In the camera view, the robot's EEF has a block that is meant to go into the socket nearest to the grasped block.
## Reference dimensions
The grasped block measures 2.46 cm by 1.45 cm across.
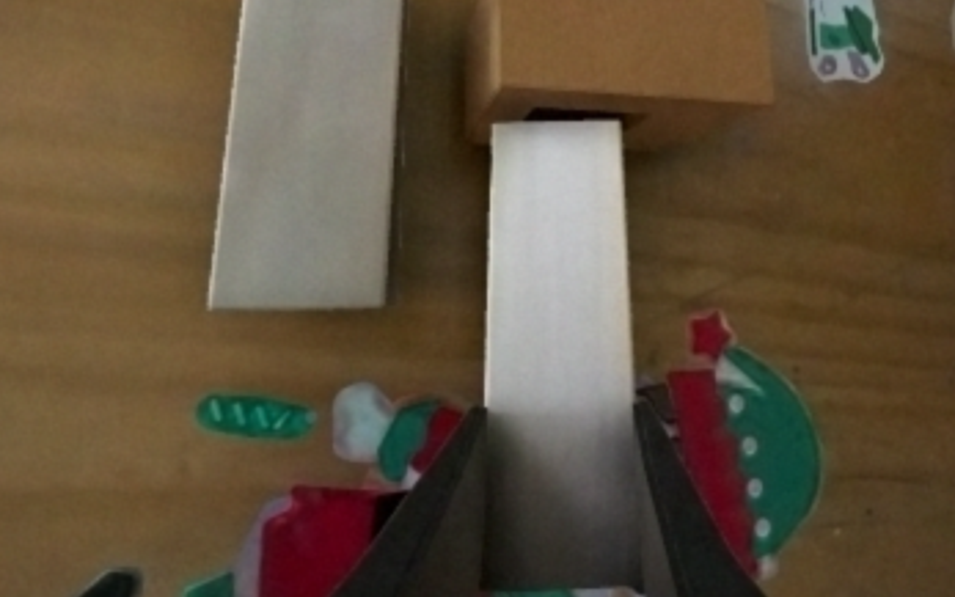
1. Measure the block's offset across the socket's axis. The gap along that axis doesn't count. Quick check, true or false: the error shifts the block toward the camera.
True

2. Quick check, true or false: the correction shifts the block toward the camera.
False

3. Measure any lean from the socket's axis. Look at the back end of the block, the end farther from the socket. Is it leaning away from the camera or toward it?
Toward it

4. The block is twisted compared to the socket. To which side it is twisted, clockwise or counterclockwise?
Counterclockwise

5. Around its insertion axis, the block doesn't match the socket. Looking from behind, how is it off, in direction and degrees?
Counter-clockwise by 17°

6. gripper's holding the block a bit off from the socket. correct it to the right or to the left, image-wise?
to the right
